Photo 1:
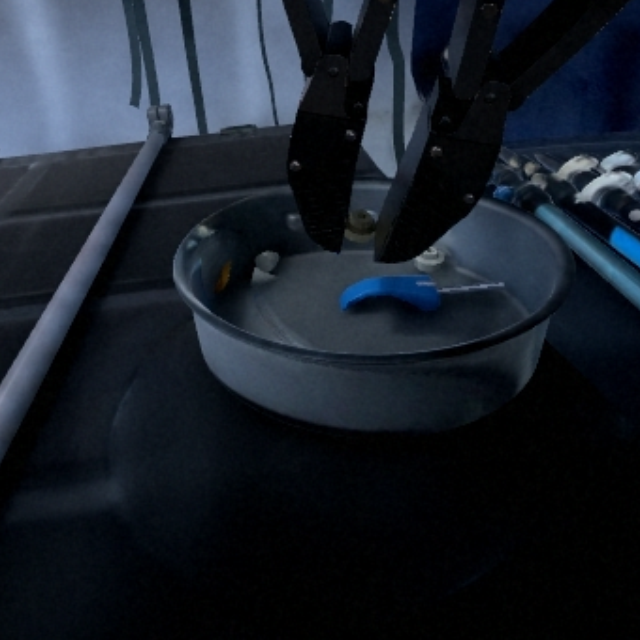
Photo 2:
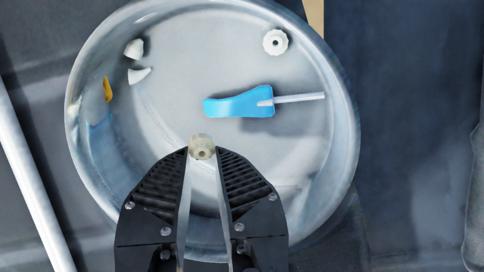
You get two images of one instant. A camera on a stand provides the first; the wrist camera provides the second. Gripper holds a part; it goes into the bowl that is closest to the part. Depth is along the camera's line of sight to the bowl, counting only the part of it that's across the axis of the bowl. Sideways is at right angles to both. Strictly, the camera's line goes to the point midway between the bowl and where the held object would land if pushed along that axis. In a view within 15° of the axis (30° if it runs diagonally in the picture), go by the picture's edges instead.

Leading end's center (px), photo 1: [357, 231]
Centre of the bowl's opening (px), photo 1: [359, 243]
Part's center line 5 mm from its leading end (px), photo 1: [359, 223]
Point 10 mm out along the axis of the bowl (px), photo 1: [359, 222]
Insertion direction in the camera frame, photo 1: [0.09, 0.88, 0.46]
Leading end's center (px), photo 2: [201, 143]
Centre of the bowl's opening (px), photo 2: [205, 142]
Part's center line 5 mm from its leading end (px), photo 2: [201, 149]
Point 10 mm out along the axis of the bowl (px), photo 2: [201, 149]
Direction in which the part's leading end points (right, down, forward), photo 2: [-0.11, -0.56, 0.82]
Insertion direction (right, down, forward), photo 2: [0.11, -0.34, 0.93]
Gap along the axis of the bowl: 5.1 mm
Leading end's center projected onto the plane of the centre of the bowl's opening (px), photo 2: [203, 140]
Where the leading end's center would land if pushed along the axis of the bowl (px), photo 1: [357, 242]
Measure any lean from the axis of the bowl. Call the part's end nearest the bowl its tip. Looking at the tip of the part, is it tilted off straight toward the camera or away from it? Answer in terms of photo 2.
Toward
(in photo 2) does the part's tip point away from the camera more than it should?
no
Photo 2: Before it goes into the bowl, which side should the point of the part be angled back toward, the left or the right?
It should be angled back toward the right.
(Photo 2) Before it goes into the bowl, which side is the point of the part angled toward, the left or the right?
It's angled toward the left.
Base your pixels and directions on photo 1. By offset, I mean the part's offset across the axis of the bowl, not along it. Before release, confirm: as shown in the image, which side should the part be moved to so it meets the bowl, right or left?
Right
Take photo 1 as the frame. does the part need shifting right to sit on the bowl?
yes
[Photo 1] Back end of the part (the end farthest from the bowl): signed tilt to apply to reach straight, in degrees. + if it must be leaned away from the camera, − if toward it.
15°
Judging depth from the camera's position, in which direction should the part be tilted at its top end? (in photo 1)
Away from the camera's position
